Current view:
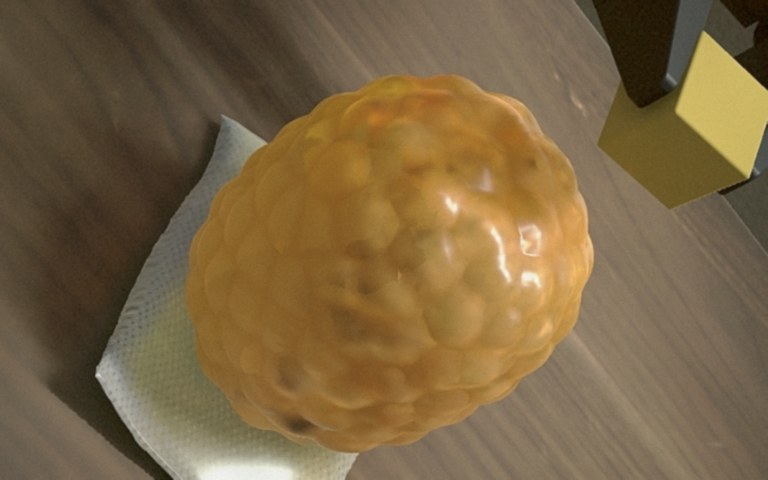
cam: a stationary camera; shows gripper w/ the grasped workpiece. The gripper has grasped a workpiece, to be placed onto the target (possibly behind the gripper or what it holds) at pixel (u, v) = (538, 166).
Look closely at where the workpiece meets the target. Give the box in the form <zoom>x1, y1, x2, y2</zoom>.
<zoom>468, 0, 768, 300</zoom>
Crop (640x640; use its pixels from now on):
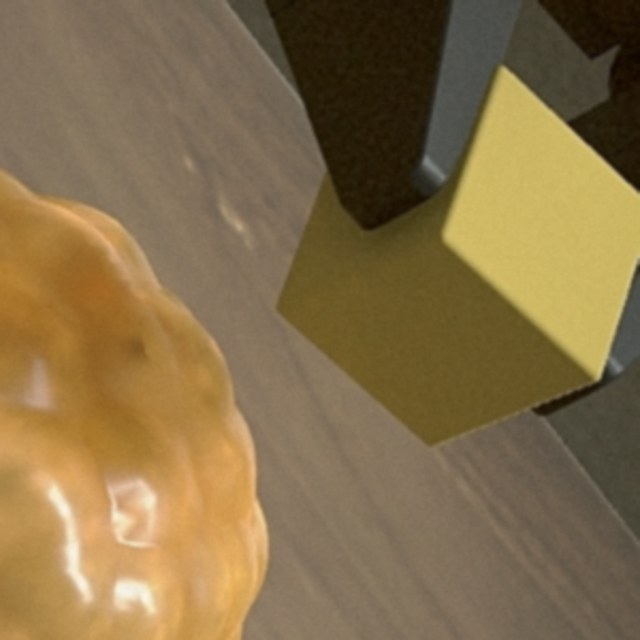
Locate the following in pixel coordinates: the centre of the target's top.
(149, 354)
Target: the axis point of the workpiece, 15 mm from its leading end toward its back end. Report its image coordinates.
(484, 250)
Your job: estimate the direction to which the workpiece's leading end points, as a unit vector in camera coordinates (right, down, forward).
[-0.62, 0.27, 0.74]
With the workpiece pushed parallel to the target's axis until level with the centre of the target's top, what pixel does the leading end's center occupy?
(204, 389)
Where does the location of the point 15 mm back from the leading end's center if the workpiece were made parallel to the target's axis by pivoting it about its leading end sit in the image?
(489, 238)
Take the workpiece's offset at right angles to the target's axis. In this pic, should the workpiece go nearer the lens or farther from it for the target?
Nearer
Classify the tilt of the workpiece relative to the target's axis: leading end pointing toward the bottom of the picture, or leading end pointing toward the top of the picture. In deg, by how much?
3° up
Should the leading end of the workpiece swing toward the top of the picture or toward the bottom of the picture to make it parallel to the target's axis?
down
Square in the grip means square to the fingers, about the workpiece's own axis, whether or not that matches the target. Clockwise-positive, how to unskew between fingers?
+6°
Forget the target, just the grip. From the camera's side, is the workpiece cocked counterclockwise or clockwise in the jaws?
counterclockwise
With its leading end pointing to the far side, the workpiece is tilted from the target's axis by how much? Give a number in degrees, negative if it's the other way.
7
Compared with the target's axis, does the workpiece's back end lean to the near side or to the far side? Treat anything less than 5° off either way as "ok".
near side
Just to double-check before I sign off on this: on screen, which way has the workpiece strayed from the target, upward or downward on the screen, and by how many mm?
Downward, 6.2 mm
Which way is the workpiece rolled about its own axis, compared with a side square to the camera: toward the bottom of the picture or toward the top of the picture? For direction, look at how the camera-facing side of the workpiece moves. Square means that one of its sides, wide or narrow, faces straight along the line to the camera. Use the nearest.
down
